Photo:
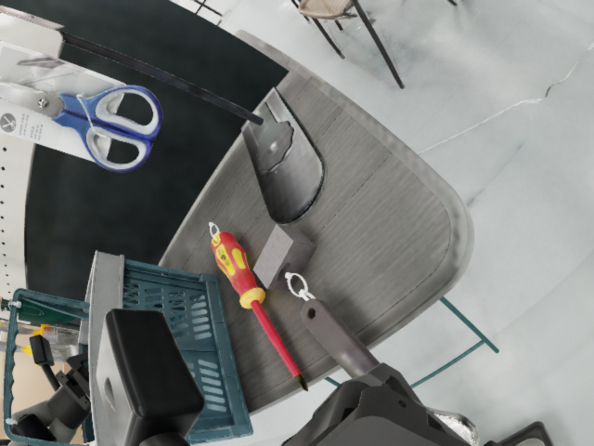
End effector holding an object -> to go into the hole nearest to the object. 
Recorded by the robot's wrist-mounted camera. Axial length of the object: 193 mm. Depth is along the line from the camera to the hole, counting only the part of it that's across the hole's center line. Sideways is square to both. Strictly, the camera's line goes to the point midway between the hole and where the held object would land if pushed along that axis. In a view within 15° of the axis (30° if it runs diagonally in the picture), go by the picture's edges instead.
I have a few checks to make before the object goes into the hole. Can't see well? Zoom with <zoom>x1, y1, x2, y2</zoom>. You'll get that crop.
<zoom>250, 230, 350, 330</zoom>
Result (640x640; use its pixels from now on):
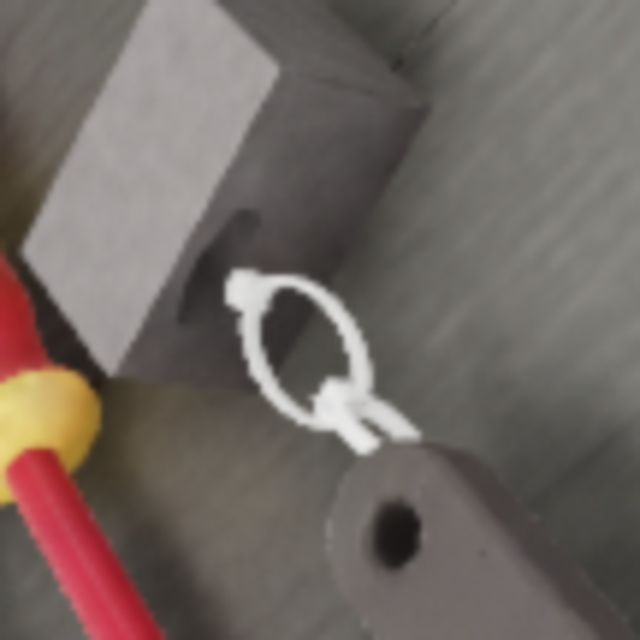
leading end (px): (236, 274)
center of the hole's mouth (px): (218, 268)
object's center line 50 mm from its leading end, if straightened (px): (457, 535)
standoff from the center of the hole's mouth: 0.13 cm
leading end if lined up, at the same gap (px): (222, 274)

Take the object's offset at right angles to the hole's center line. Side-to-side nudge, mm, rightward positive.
-1.3 mm
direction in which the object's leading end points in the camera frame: [-0.51, -0.44, 0.74]
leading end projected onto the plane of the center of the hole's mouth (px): (231, 269)
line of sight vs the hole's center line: 48.4°
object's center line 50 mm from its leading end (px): (460, 528)

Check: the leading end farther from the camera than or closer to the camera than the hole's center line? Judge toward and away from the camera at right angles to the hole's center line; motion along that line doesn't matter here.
farther

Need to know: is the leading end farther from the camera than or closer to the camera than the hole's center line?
farther
